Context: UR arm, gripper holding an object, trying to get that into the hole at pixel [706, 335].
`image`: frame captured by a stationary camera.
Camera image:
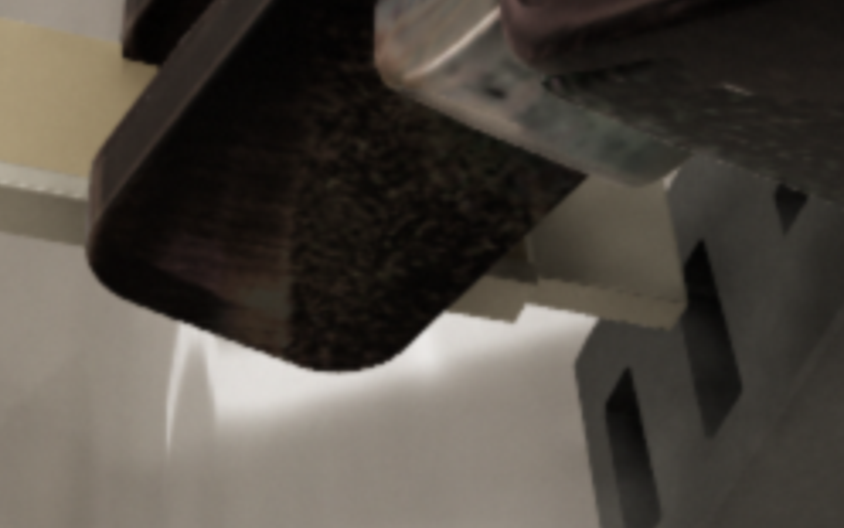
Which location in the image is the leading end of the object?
[668, 254]
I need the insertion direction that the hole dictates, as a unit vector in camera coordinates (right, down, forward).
[0.94, 0.14, 0.32]
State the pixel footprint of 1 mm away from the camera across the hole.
5.5
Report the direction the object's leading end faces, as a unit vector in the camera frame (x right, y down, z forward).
[0.93, 0.13, 0.35]
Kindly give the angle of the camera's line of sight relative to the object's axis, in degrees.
66°
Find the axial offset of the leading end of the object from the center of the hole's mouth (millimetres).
4 mm
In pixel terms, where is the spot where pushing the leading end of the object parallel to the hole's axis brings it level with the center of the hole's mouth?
[725, 265]
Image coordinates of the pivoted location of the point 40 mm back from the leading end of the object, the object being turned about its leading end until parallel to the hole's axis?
[109, 138]
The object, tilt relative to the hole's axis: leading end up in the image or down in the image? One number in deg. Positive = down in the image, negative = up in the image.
-1
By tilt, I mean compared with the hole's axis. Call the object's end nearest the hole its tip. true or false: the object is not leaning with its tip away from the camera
false
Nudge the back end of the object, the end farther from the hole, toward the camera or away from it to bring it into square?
Away from it
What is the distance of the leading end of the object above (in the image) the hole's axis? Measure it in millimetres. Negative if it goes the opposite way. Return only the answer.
5
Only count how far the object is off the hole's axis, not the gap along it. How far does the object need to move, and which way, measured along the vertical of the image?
5 mm toward the bottom
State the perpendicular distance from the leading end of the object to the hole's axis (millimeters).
5 mm
